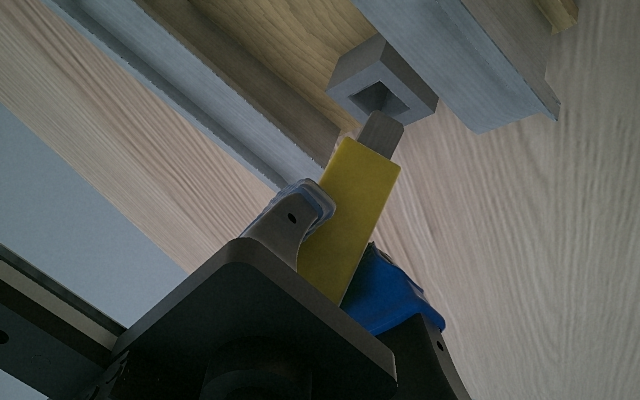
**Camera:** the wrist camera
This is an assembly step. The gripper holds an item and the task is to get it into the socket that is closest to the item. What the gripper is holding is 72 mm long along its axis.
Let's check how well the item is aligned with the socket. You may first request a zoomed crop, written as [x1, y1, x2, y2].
[260, 30, 520, 290]
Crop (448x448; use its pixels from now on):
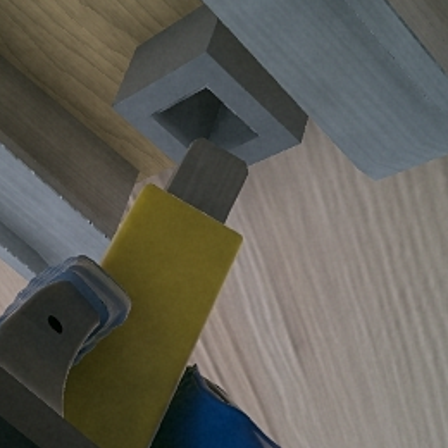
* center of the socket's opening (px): (203, 125)
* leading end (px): (214, 162)
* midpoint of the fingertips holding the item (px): (113, 343)
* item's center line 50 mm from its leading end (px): (109, 370)
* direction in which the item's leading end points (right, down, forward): [0.41, -0.76, 0.51]
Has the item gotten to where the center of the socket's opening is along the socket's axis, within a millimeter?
no
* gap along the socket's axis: 10.5 mm
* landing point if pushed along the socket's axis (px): (228, 122)
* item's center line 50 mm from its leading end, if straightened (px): (140, 387)
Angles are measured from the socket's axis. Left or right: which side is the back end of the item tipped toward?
Left
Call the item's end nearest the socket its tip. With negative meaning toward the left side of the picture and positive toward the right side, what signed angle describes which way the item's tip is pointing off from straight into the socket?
+7°
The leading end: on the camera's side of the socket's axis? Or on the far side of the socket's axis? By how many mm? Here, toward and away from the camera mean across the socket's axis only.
camera's side, 3.1 mm
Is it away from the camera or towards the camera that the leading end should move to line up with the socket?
away
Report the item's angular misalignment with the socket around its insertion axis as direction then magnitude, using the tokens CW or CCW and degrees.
CCW 24
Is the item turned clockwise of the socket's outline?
No.
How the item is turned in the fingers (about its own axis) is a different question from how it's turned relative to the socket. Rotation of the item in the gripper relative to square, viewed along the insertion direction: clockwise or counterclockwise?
Counterclockwise
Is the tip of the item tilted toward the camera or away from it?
away
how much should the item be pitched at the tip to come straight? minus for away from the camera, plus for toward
+2°
